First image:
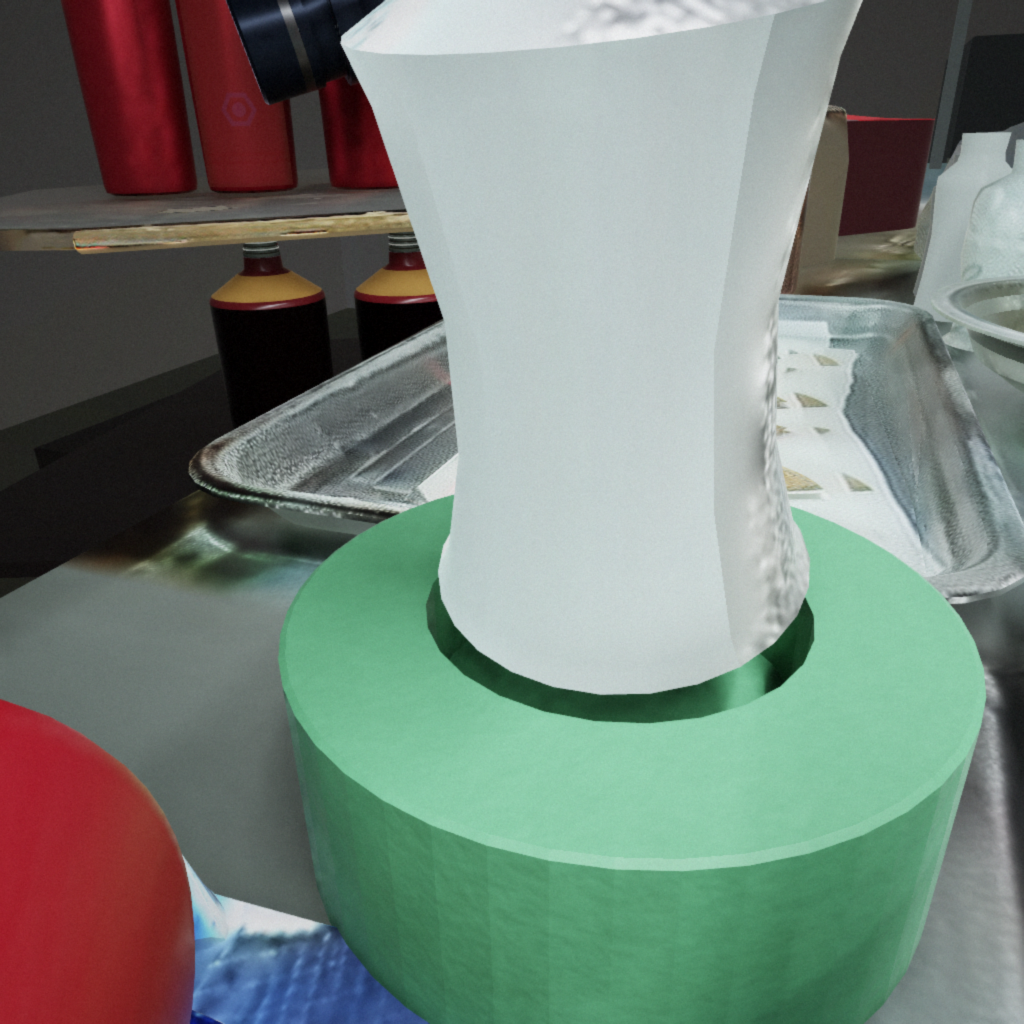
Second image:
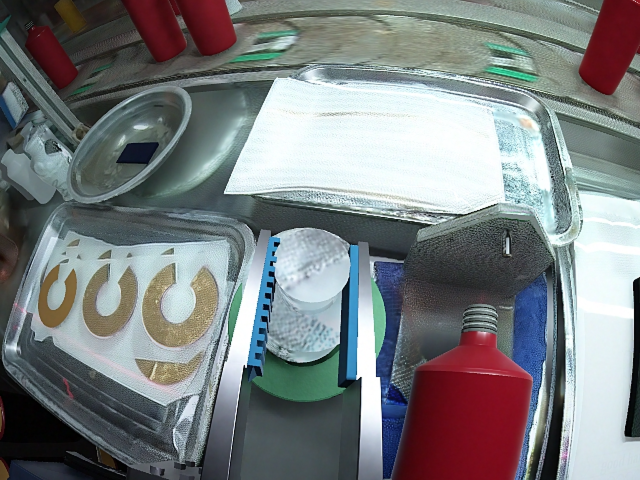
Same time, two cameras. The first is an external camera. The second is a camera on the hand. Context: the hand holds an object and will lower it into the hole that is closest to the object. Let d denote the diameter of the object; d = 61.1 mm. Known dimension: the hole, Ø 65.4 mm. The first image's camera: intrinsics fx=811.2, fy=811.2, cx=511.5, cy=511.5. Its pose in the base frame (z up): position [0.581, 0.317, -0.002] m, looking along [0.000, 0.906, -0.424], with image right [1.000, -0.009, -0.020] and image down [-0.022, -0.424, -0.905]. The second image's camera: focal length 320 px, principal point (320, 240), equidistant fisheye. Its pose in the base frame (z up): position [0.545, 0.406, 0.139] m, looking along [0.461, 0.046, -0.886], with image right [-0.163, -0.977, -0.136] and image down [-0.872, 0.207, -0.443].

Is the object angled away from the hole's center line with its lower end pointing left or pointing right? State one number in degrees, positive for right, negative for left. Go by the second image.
-13.2
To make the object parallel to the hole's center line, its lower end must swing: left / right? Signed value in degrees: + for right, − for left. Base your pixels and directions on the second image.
13.2
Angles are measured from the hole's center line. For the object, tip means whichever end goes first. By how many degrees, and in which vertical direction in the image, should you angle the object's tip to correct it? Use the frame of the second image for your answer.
3.3° down
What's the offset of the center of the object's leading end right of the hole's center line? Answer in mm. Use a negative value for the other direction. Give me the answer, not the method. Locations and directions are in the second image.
-0.1
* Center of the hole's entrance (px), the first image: (615, 598)
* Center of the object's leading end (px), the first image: (617, 551)
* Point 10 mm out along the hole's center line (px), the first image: (617, 547)
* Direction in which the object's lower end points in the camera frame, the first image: [0.11, 0.79, 0.61]
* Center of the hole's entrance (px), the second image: (303, 320)
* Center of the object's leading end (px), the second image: (300, 316)
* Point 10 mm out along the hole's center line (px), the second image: (300, 316)
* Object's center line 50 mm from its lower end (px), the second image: (303, 301)
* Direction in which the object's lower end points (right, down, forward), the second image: [-0.09, 0.39, 0.91]
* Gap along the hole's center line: 9.3 mm
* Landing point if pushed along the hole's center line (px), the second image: (303, 319)
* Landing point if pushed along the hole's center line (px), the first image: (616, 598)
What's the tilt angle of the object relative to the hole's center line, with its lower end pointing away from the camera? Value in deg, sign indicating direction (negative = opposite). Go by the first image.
13.1
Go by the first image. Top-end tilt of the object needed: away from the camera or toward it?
The top end needs tilting 13.1° away from the camera.
